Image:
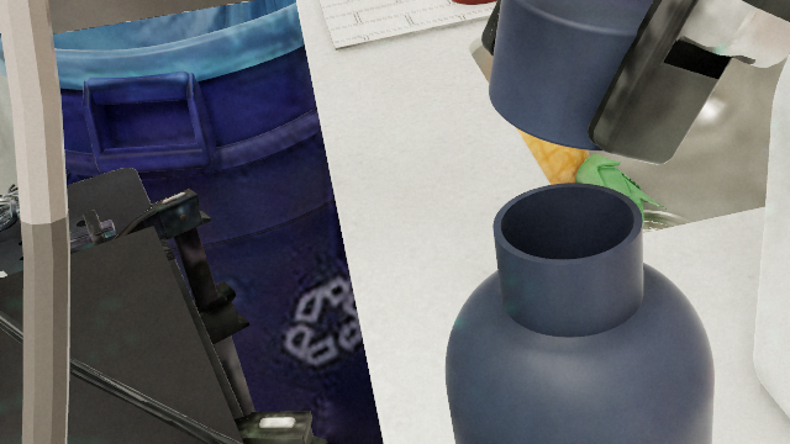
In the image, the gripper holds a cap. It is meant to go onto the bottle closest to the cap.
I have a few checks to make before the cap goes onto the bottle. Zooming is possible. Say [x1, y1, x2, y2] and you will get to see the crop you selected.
[390, 0, 760, 370]
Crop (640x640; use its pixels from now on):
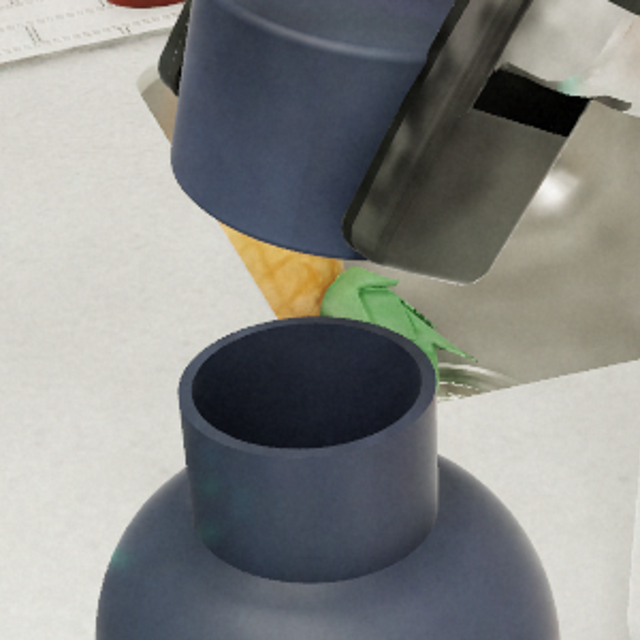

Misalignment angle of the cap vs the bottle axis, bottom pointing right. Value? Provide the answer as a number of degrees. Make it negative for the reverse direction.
-13

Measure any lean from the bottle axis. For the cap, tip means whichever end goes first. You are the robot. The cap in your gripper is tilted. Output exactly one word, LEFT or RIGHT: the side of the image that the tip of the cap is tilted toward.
LEFT

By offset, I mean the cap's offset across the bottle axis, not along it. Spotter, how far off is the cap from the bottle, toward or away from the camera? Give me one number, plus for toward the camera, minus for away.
-2.3 mm

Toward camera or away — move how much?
2.3 mm toward the camera.

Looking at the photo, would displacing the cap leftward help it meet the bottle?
Yes

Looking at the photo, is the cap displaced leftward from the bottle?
No

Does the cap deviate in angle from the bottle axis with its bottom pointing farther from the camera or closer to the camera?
Farther
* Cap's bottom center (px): x=326, y=180
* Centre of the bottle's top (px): x=304, y=382
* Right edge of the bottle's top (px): x=437, y=375
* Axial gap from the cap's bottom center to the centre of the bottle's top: 30.6 mm
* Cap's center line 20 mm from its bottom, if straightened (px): x=319, y=38
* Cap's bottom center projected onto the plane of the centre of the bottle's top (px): x=336, y=372
